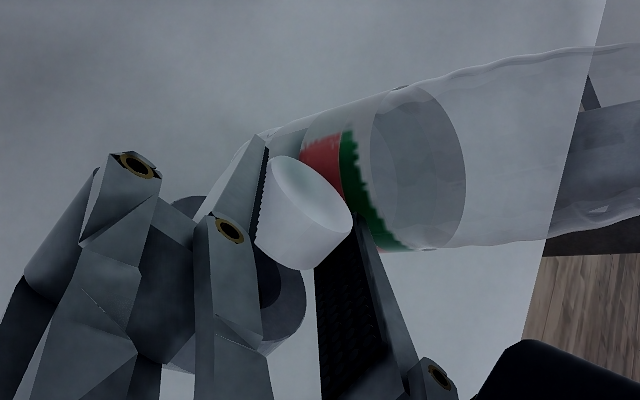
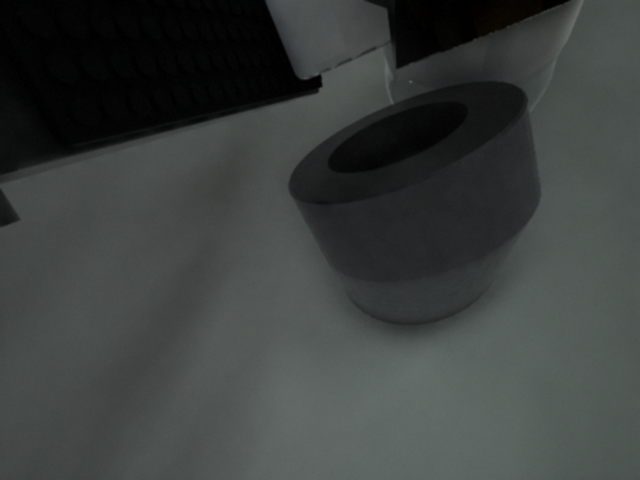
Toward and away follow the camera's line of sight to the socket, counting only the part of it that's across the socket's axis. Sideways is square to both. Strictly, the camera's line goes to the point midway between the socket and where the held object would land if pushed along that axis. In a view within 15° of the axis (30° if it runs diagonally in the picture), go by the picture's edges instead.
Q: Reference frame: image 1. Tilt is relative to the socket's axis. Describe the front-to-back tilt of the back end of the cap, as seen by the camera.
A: Leaning away from the camera
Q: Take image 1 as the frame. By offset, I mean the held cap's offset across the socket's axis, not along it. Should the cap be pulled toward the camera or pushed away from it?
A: pushed
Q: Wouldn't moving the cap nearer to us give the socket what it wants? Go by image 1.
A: No
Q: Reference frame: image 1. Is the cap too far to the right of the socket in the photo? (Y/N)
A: Y
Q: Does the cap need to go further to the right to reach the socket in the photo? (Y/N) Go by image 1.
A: N
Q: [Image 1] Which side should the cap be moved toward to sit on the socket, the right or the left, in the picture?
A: left
